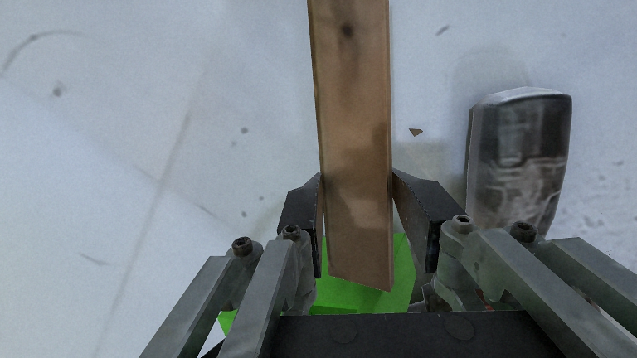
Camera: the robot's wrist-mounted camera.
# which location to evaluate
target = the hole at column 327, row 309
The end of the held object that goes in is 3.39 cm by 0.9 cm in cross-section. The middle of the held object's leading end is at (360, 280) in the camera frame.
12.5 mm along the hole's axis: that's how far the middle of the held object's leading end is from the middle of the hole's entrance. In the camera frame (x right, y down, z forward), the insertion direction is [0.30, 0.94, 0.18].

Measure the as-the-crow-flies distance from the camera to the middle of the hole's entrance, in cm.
16.1 cm
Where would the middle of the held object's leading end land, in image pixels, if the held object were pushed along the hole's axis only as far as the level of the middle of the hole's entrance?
(366, 300)
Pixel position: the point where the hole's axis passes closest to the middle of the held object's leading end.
(320, 290)
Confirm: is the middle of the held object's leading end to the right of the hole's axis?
yes
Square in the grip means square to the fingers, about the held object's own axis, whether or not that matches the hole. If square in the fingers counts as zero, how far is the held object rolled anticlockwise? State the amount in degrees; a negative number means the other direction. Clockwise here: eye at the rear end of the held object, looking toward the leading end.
-26
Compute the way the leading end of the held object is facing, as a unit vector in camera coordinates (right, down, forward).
[0.08, 0.97, 0.21]
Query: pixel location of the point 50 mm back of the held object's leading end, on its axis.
(356, 189)
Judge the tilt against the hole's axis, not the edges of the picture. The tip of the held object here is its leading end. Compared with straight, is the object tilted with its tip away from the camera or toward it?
It's tilted with its tip away from the camera.
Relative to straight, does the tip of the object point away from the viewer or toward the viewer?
away
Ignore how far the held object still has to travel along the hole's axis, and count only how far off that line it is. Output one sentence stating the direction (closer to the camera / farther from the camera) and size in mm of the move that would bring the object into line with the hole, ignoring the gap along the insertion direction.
Move it 3.6 mm farther from the camera.
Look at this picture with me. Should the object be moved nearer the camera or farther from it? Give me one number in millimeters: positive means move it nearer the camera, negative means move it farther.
-3.6 mm
